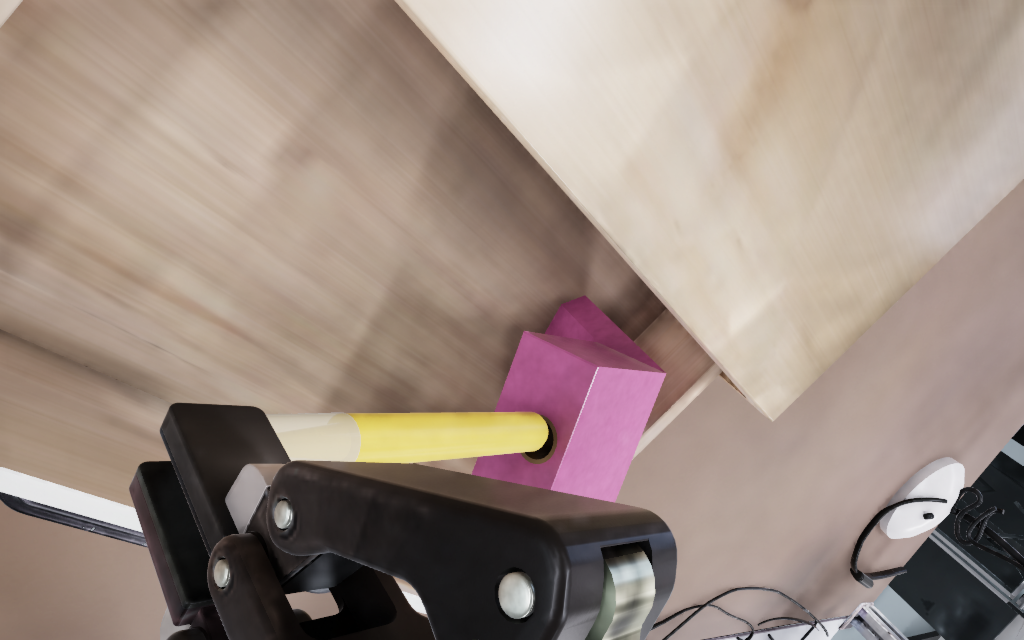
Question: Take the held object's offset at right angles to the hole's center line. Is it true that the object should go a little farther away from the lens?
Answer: Yes
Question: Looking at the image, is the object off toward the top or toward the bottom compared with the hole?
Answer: It's off toward the top of the image.
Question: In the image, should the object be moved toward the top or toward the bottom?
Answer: Bottom
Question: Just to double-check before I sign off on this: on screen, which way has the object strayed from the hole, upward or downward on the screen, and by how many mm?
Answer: Upward, 3 mm
